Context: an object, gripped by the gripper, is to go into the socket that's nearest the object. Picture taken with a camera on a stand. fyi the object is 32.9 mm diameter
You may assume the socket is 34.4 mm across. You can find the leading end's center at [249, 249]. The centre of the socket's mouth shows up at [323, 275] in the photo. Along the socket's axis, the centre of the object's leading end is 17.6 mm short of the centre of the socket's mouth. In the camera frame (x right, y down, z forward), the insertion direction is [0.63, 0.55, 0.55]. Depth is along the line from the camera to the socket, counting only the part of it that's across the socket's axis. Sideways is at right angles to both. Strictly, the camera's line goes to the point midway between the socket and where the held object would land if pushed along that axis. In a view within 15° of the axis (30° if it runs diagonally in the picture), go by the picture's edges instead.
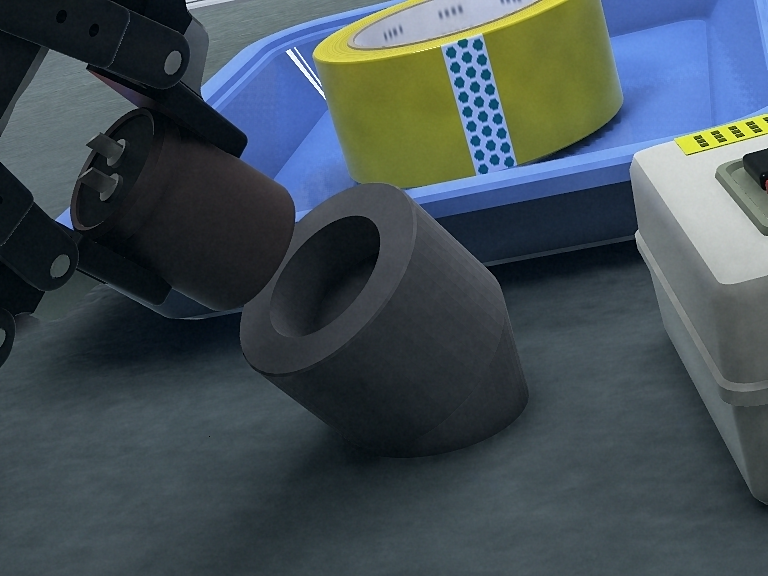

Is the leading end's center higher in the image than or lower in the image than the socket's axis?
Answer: lower
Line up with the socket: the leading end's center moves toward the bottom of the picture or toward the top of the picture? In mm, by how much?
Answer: 6 mm up
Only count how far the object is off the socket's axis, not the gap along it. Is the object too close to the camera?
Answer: No.
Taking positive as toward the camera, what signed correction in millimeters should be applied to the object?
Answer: +4 mm
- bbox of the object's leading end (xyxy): [204, 186, 297, 313]
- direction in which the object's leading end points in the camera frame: [0.71, 0.43, 0.56]
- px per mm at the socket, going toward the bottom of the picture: 4.2
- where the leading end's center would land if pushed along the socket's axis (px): [300, 290]
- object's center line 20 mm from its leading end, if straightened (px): [188, 198]
